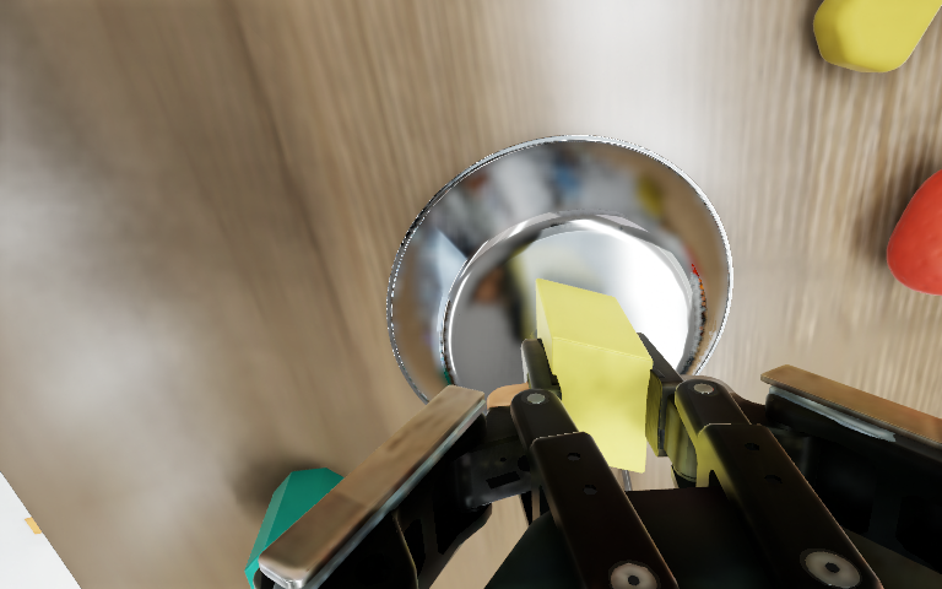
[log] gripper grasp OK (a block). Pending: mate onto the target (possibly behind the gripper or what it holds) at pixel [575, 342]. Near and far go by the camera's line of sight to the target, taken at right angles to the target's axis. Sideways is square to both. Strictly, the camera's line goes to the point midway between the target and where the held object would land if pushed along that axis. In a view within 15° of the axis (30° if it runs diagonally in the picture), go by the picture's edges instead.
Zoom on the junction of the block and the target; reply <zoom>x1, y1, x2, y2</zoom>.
<zoom>280, 50, 780, 550</zoom>
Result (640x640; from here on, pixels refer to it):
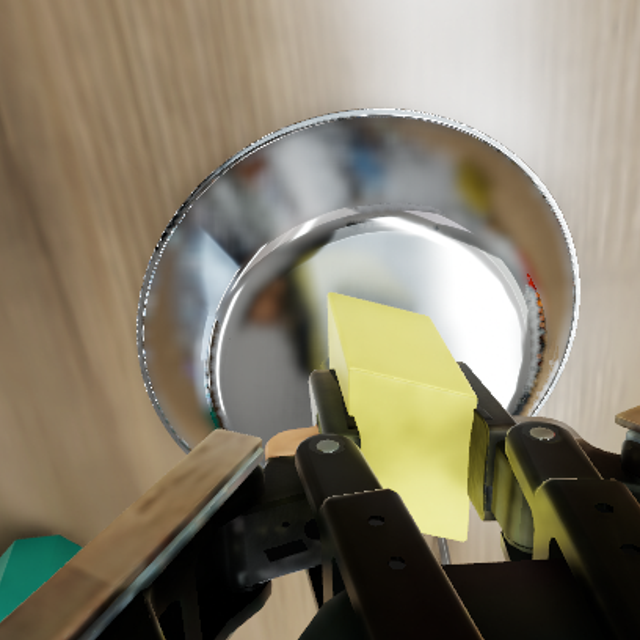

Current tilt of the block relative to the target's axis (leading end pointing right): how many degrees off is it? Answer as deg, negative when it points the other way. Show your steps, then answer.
Leading end at (378, 369)
30 mm back along its center line: (401, 433)
If it were straight, that would be at (410, 432)
The difference has a component of 8.2 px left
At about 4.4 px/mm, that's 8.2 / 4.4 = 1.9 mm
Its rear end leans asin(1.9 / 30) = 4° that way, so its leading end points right
Answer: 4

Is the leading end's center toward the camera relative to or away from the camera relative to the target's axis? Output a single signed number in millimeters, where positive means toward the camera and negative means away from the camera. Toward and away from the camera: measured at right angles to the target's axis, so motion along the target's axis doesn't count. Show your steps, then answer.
Leading end at (378, 369), target at (378, 374)
Gap along the axis ≈ 3.8 mm
Pushed straight on, it lands at (375, 362)
Its miss has a component of 12.1 px toward the camera
Scale that way ≈ 3.1 px/mm
Offset = 12.1 / 3.1 = 3.9 mm
Answer: 3.9
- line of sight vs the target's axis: 33 deg
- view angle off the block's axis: 31 deg
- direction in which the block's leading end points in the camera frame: [0.01, -0.42, 0.91]
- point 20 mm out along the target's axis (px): (397, 413)
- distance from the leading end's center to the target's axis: 4.0 mm
